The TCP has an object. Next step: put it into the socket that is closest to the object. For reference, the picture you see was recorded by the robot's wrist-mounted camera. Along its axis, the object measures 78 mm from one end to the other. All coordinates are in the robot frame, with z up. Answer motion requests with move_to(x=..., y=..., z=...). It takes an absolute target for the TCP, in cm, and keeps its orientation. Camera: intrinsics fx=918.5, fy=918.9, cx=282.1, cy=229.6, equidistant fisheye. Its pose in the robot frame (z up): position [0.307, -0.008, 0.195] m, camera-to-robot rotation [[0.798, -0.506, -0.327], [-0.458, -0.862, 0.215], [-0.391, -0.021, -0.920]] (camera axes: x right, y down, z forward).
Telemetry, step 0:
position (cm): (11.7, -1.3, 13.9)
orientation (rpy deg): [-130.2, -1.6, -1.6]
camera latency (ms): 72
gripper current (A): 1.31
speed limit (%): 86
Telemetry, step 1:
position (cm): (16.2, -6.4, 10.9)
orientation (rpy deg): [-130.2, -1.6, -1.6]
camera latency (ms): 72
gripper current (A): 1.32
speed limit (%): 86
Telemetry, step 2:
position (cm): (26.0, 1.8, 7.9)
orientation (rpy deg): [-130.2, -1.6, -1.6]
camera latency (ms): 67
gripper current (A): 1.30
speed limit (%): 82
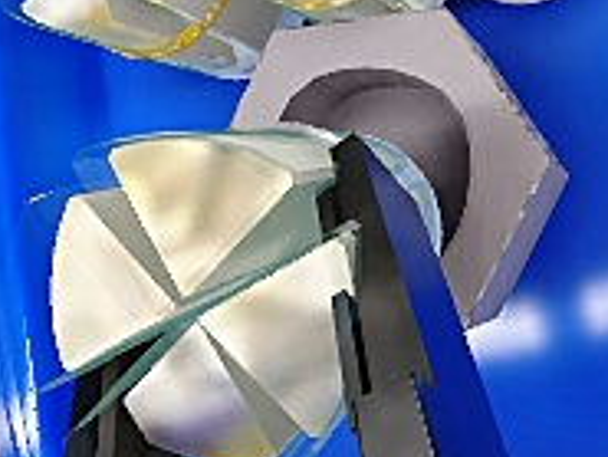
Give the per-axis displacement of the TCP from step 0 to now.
(14.3, 3.1, -6.0)
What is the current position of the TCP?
(26.0, 1.8, 7.9)
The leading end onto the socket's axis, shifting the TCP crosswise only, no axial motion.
move_to(x=26.6, y=2.7, z=7.9)
